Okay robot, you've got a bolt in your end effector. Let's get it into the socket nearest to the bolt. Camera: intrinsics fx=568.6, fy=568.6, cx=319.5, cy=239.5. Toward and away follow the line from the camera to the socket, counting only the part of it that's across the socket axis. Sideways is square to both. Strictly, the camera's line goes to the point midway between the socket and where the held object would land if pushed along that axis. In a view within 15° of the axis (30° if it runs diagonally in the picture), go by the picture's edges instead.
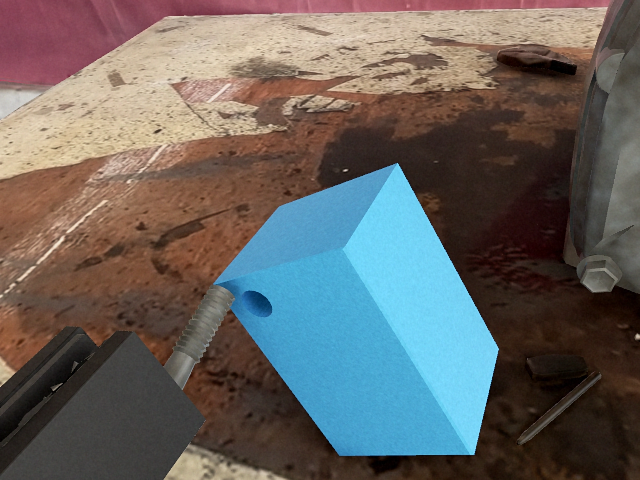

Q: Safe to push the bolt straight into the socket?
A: Not yet. Tilt the bolt's back end 8 degrees left and 14 degrees to the near side, pivoting on its leading end. Shift the bolt 9.3 mm right and 1.0 mm to the far side. Then slide it straight in.

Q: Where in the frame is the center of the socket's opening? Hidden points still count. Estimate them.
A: (256, 304)

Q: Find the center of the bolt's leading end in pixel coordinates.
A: (222, 293)

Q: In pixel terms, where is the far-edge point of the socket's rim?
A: (250, 312)

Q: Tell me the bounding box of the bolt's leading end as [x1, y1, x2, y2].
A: [209, 284, 235, 301]

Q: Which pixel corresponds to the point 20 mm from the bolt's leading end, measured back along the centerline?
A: (184, 357)

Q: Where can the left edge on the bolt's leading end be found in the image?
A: (209, 286)

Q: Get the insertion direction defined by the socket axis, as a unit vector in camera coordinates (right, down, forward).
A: [0.39, -0.56, 0.73]

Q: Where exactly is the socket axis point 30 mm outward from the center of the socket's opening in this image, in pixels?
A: (197, 384)

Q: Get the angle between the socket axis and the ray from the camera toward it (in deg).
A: 52 degrees

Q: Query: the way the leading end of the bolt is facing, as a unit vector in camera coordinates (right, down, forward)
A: [0.38, -0.76, 0.53]

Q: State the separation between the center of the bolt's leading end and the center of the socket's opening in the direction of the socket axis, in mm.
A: 4.9 mm

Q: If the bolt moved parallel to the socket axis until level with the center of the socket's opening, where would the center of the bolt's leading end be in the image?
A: (231, 282)
